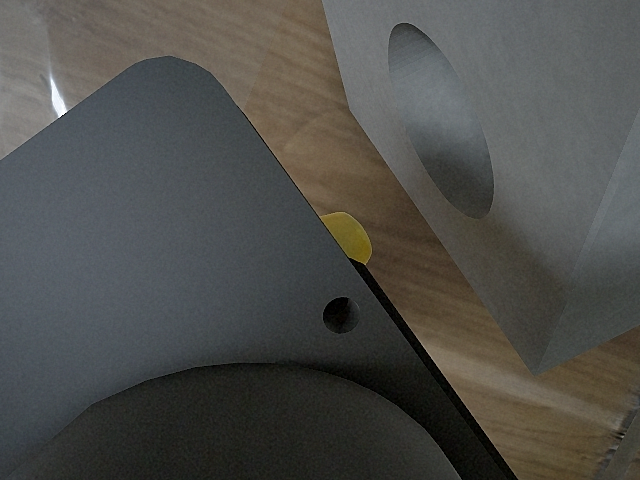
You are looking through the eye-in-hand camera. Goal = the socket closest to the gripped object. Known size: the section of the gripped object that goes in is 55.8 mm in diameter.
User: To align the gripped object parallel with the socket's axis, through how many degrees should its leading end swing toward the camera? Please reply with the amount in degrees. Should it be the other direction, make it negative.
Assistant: -4
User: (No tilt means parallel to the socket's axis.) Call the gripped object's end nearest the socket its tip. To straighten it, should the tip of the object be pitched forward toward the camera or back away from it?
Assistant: The tip should be pitched back away from the camera.
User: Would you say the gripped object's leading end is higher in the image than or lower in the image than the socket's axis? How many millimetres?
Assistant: lower, 17.5 mm
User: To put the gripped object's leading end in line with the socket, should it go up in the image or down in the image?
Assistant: up
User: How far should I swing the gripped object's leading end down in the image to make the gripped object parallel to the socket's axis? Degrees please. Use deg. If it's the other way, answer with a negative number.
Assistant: 10
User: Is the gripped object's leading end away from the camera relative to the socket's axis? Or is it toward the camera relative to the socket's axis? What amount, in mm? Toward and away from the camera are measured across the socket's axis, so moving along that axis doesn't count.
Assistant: away, 6.7 mm
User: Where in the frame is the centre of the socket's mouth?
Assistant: (435, 126)
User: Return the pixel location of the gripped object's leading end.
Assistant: (363, 228)
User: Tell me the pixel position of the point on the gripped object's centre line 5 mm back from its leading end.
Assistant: (349, 237)
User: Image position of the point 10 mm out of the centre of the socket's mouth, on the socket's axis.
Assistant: (403, 142)
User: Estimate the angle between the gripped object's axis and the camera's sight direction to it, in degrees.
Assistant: 89°
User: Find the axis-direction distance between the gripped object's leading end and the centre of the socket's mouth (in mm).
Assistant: 30.2 mm
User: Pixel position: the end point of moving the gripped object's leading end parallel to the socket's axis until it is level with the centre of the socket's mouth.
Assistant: (453, 184)
